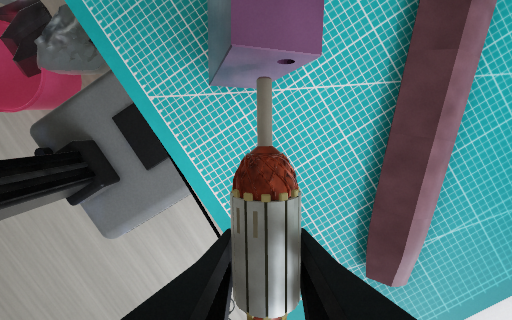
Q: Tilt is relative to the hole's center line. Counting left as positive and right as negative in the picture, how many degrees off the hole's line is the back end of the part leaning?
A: -2°
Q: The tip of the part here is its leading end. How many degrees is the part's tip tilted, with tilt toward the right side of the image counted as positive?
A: -2°
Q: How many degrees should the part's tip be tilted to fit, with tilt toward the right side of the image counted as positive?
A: 2°
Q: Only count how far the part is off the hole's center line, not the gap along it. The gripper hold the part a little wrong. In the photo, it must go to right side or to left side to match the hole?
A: Right side
